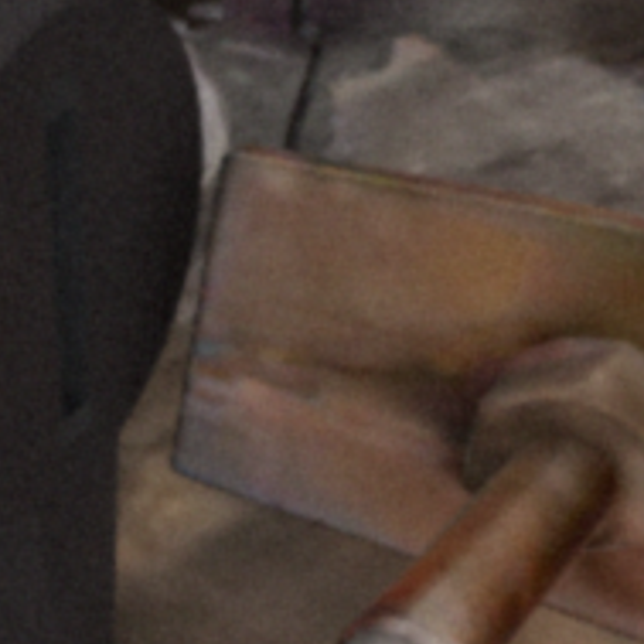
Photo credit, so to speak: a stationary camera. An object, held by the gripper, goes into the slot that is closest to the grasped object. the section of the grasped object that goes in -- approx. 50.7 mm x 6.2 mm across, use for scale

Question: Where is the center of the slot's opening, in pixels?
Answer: [69, 271]
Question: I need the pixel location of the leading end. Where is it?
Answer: [201, 314]
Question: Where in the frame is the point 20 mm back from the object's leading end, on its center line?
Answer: [346, 353]
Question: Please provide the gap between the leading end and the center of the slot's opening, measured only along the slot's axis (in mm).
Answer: 17.1
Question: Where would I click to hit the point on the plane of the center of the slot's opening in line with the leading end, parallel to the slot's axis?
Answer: [92, 286]
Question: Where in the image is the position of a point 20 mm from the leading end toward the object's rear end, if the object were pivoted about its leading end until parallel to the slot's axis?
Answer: [346, 350]
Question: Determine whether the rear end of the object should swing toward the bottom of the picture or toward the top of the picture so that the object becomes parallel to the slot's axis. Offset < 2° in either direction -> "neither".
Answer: neither
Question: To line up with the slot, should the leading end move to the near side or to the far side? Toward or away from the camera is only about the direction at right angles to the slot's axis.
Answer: Near side
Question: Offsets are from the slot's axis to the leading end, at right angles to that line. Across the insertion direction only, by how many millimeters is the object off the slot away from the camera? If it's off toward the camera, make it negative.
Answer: +8.5 mm
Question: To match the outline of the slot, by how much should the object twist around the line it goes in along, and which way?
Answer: Anticlockwise, 13°.
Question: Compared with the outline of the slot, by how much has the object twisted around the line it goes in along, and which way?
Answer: Clockwise, 13°.
